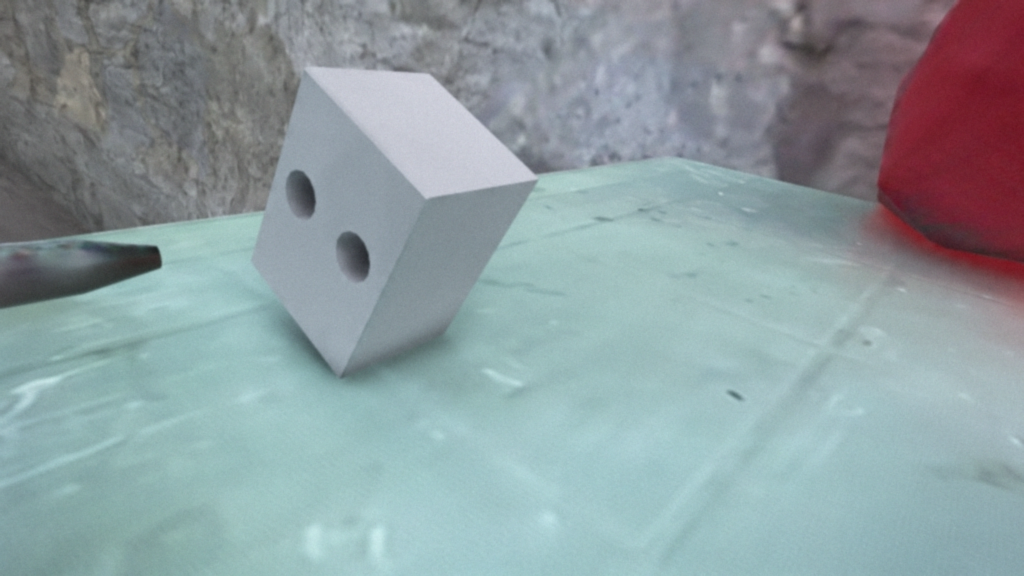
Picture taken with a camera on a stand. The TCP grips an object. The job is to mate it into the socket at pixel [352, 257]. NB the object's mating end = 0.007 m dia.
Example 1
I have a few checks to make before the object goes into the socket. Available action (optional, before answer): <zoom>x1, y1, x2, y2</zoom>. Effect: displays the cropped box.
<zoom>0, 0, 560, 560</zoom>
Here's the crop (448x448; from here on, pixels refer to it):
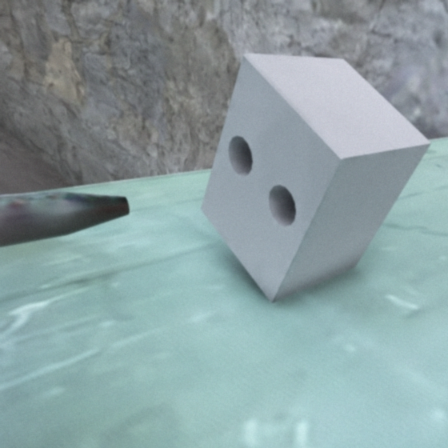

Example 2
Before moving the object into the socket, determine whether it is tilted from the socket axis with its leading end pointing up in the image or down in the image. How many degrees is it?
down, 5°

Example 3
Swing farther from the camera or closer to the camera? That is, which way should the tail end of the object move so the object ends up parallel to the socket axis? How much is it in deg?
closer, 5°

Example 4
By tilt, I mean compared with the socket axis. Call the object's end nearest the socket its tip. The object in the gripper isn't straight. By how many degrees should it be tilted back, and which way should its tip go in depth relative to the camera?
5°, tip away from the camera

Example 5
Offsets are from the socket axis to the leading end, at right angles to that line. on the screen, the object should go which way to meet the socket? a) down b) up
a

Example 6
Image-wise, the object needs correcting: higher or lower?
Lower

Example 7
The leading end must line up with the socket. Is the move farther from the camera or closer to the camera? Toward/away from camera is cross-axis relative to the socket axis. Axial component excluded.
farther

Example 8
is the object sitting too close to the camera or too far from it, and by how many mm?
too close to the camera, 6.2 mm
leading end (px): x=126, y=205
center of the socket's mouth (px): x=282, y=205
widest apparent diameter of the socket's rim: 43 px
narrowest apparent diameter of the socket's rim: 25 px
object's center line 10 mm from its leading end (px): x=45, y=215
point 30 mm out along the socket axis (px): x=136, y=241
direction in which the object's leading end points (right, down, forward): [0.69, -0.17, 0.71]
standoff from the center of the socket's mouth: 32.2 mm
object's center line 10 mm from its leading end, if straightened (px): x=48, y=220
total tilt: 7°
